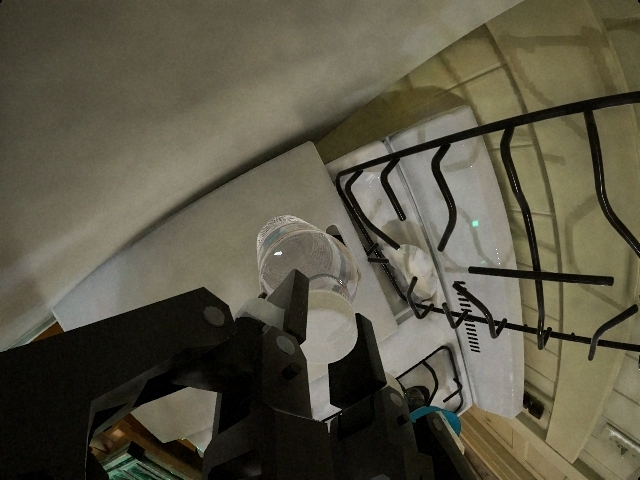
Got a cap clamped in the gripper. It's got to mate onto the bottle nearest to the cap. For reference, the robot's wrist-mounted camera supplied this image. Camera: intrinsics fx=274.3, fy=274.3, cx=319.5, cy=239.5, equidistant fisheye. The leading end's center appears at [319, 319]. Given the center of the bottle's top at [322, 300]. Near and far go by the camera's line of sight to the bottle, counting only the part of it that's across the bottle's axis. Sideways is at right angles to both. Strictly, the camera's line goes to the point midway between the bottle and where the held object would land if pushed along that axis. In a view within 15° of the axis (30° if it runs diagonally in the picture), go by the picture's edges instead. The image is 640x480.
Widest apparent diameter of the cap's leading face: 72 px
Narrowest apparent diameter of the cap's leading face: 58 px
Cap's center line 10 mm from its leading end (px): [319, 335]
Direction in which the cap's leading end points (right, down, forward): [-0.01, -0.32, 0.95]
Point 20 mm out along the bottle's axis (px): [333, 316]
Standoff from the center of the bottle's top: 31 mm
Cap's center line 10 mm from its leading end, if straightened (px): [325, 331]
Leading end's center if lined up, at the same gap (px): [340, 327]
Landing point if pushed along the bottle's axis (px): [305, 293]
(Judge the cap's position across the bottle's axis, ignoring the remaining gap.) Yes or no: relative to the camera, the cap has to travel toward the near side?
No
